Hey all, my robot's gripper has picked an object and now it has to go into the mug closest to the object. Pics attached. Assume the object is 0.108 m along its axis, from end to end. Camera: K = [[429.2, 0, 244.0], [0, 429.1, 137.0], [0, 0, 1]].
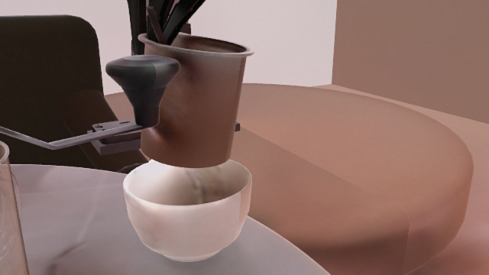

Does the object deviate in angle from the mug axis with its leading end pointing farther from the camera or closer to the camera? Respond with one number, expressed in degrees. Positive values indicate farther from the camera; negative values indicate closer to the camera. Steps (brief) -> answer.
If it were straight, the object would be seen about 70° from end-on
It's seen about 68° from end-on
Its back end leans 70 - 68 = 2° closer to the camera, so its leading end points farther from the camera
Final answer: 2

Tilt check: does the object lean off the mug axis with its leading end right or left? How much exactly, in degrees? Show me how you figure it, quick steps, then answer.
Leading end at (186, 149)
50 mm back along its center line: (192, 88)
If it were straight, that would be at (183, 87)
The difference has a component of 9.0 px right
At about 1.34 px/mm, that's 9.0 / 1.34 = 6.7 mm
Its back end leans asin(6.7 / 50) = 8° that way, so its leading end points left
Final answer: 8° left

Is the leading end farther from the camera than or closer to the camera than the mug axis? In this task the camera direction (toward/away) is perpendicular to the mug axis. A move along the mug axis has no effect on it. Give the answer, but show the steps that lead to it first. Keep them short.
Leading end at (186, 149), mug at (188, 177)
Gap along the axis ≈ 21.8 mm
Pushed straight in, it lands at (187, 175)
Its miss has a component of 2.1 px farther from the camera
Scale that way ≈ 0.5 px/mm
Offset = 2.1 / 0.5 = 4.2 mm
Final answer: farther

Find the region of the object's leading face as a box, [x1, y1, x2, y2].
[140, 134, 230, 168]

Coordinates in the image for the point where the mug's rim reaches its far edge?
(187, 155)

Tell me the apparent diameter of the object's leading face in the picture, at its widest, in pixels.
90

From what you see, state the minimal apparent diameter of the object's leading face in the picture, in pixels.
33

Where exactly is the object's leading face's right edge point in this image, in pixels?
(230, 153)

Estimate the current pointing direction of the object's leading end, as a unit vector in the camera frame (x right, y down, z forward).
[-0.14, 0.93, 0.33]

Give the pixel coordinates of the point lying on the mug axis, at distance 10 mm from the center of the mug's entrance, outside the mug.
(188, 165)
